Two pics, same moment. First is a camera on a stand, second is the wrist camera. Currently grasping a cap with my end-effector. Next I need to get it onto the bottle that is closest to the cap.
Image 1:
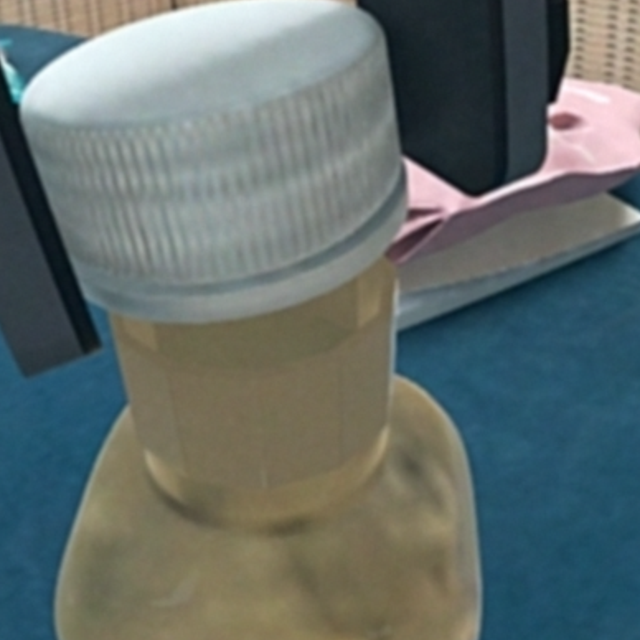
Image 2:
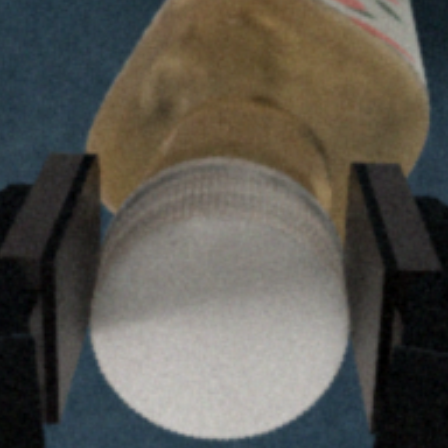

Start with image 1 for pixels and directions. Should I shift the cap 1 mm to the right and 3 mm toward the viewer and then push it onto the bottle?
Not yet. Tilt the cap's rear end 6° to the right, pivoting on its leading end. Then make that move, and slide it straight on.
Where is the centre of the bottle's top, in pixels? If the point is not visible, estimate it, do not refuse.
(250, 283)
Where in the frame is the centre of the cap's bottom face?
(232, 211)
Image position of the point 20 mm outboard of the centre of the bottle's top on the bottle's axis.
(233, 110)
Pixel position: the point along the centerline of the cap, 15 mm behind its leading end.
(204, 82)
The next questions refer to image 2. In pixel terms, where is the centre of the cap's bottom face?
(221, 271)
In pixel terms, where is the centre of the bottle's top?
(227, 232)
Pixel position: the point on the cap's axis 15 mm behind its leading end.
(219, 319)
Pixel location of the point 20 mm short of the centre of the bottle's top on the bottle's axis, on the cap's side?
(211, 290)
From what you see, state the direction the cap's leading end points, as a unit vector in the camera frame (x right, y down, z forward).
[0.02, -0.33, 0.95]
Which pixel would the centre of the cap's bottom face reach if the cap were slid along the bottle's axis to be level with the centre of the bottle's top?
(227, 250)
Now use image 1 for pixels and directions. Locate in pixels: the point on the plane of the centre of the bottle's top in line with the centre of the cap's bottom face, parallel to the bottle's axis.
(239, 270)
